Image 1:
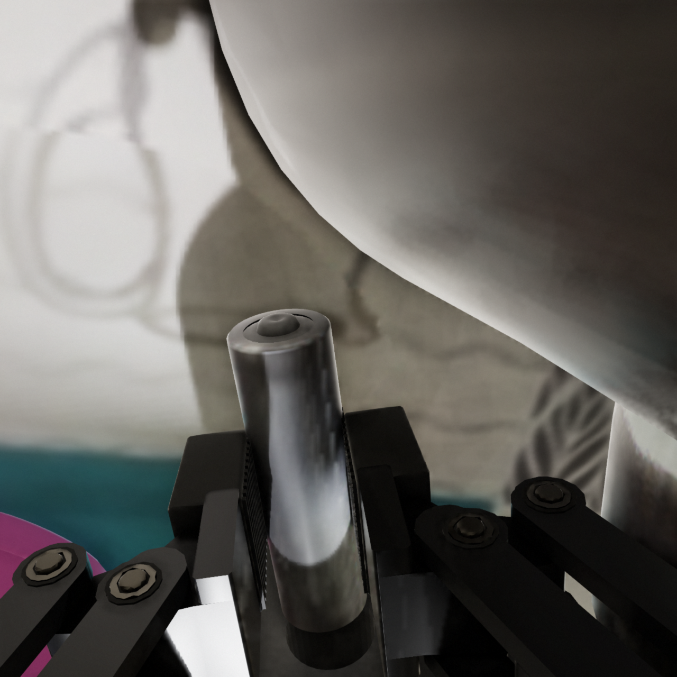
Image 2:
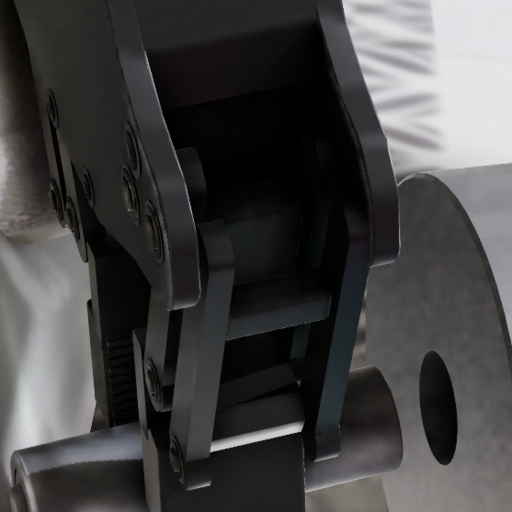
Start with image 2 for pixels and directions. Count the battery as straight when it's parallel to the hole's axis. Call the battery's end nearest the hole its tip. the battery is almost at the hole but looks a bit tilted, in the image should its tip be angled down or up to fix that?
its tip should be angled down.
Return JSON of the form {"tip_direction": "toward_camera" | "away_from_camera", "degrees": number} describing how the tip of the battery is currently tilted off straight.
{"tip_direction": "toward_camera", "degrees": 3}
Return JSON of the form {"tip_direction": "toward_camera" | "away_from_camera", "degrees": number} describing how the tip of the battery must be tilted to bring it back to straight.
{"tip_direction": "away_from_camera", "degrees": 3}
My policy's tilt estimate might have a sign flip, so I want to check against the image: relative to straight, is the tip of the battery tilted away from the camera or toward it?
The tip is tilted toward the camera.
